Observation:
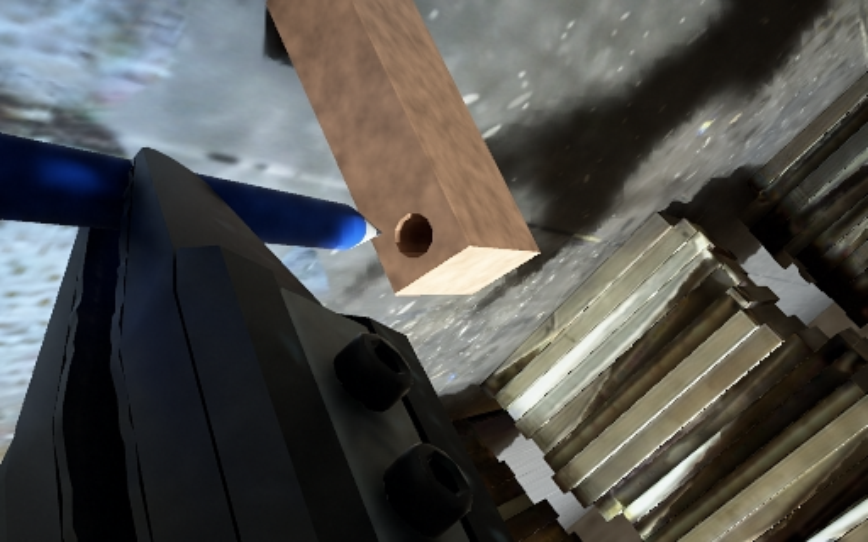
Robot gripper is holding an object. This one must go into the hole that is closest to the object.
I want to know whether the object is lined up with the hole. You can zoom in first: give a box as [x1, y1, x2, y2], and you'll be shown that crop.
[210, 90, 490, 370]
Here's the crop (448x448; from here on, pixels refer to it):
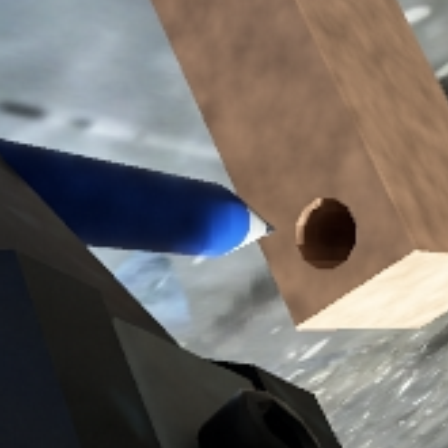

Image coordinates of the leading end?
(273, 229)

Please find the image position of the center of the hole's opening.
(325, 233)

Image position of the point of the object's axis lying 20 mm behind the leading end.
(186, 216)

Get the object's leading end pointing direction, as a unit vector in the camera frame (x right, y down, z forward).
[0.36, 0.02, 0.93]

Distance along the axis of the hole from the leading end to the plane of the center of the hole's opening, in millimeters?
10.6 mm

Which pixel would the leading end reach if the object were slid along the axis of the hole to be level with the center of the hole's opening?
(324, 234)

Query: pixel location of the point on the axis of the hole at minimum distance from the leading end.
(273, 228)

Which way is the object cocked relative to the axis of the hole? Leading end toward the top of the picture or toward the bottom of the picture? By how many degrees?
1° down

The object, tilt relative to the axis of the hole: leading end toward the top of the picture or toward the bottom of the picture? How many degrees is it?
1° down

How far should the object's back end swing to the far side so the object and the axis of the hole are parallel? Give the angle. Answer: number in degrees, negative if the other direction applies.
10

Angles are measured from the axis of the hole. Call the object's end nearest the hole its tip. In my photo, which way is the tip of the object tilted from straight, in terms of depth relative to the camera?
Away from the camera

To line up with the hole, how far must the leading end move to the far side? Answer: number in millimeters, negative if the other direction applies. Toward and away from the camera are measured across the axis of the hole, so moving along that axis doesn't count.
-0.1
